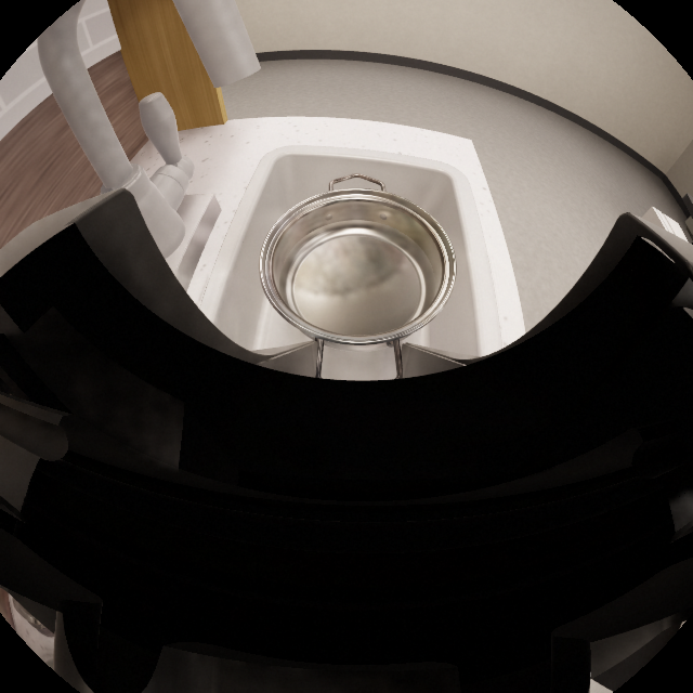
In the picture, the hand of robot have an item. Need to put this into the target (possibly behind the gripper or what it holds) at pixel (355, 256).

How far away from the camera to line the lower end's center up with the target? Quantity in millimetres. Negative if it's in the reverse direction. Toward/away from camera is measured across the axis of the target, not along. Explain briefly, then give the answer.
Lower end at (357,283), target at (355,256)
Gap along the axis ≈ 3.7 mm
Pushed straight in, it lands at (356,287)
Its miss has a component of 30.8 px toward the camera
Scale that way ≈ 1.31 px/mm
Offset = 30.8 / 1.31 = 23.5 mm
Answer: 23.5

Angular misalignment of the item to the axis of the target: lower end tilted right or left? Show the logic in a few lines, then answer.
Lower end at (357,283)
30 mm back along its center line: (358,251)
If it were straight, that would be at (361,251)
The difference has a component of 3.7 px left
At about 2.02 px/mm, that's 3.7 / 2.02 = 1.8 mm
Its upper end leans asin(1.8 / 30) = 3° that way, so its lower end points right
Answer: Right

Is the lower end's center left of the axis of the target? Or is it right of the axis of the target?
Right

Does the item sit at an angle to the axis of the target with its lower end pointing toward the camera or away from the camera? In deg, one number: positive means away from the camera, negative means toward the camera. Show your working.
If it were straight, the item would be seen about 34° from end-on
It's seen about 33° from end-on
Its upper end leans 34 - 33 = 1° toward the camera, so its lower end points away from the camera
Answer: 1

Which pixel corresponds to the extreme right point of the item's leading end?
(427,291)

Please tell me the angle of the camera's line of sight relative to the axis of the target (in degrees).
39°

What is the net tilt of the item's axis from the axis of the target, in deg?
3°
